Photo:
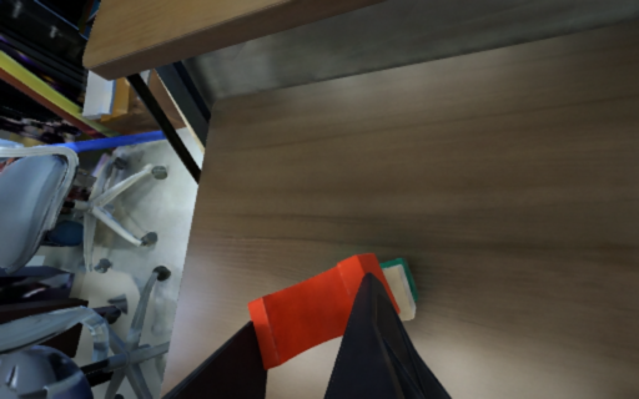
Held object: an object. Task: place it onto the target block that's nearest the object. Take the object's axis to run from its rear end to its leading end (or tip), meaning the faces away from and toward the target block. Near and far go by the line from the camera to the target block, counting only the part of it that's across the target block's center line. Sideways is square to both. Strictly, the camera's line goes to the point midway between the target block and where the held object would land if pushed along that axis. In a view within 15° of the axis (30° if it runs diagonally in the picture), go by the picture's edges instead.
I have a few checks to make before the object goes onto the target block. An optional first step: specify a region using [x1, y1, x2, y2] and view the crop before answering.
[230, 159, 470, 399]
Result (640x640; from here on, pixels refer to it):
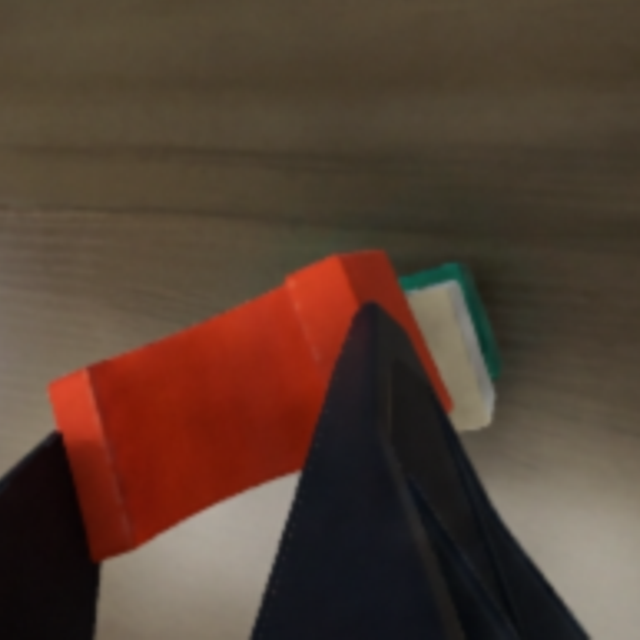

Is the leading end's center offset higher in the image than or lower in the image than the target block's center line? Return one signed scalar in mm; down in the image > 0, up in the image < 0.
-5.3

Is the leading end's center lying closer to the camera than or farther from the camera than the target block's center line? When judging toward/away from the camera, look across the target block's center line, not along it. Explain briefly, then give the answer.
Leading end at [277, 379], target block at [333, 382]
Gap along the axis ≈ 25.9 mm
Pushed straight on, it lands at [315, 363]
Its miss has a component of 7.5 px farther from the camera
Scale that way ≈ 4.23 px/mm
Offset = 7.5 / 4.23 = 1.8 mm
Answer: farther

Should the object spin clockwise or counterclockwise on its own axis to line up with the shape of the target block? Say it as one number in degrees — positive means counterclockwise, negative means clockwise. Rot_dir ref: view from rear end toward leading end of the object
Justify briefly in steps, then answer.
Across its leading end, its midline runs from [251, 305] to [306, 459]
Matched to the target block, that would run from [259, 302] to [298, 461]
So it's rolled about 7° counterclockwise
Answer: -7

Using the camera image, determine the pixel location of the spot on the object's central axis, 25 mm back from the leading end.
[217, 406]

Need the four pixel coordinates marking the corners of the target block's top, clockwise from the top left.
[198, 345], [447, 281], [494, 427], [226, 478]

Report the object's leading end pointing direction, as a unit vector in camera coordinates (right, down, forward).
[0.44, 0.17, 0.88]

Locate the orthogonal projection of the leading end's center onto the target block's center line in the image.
[297, 402]
